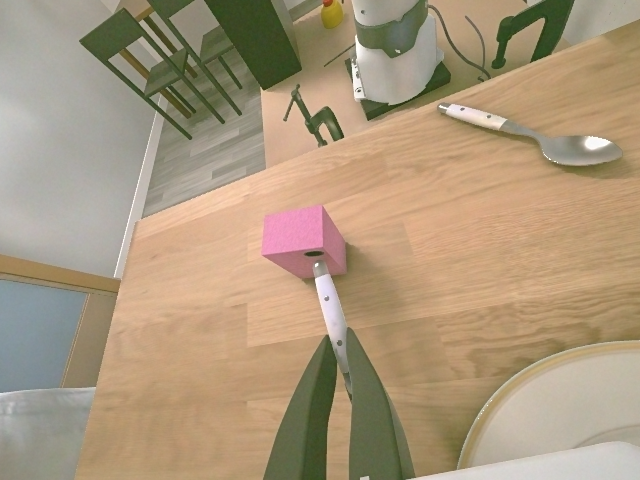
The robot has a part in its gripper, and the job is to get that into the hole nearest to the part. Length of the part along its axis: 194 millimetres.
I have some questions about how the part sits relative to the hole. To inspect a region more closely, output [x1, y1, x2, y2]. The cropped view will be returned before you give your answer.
[270, 210, 370, 310]
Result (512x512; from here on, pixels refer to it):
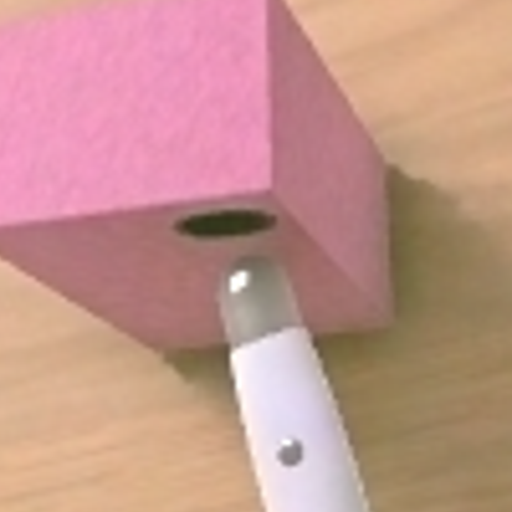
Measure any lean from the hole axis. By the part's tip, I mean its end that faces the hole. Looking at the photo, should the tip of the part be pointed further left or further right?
It should be pointed further right.
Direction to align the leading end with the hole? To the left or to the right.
left
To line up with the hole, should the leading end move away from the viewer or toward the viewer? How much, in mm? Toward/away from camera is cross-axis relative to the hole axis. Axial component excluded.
Hard to tell from this view: somewhere between 11.0 mm toward and 0.0 mm. A closer look or another angle would help.
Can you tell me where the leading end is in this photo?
(243,257)
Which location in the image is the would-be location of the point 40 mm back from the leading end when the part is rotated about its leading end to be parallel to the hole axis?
(245,507)
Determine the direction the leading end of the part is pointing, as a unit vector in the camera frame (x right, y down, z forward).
[-0.27, -0.87, 0.41]
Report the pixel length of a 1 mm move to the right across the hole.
6.1
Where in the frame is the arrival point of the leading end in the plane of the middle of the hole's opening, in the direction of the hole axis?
(243,228)
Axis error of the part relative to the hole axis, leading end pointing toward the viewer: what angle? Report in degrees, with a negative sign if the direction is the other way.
-1
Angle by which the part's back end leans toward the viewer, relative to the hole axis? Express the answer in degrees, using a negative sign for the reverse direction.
1
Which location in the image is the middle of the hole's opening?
(225,224)
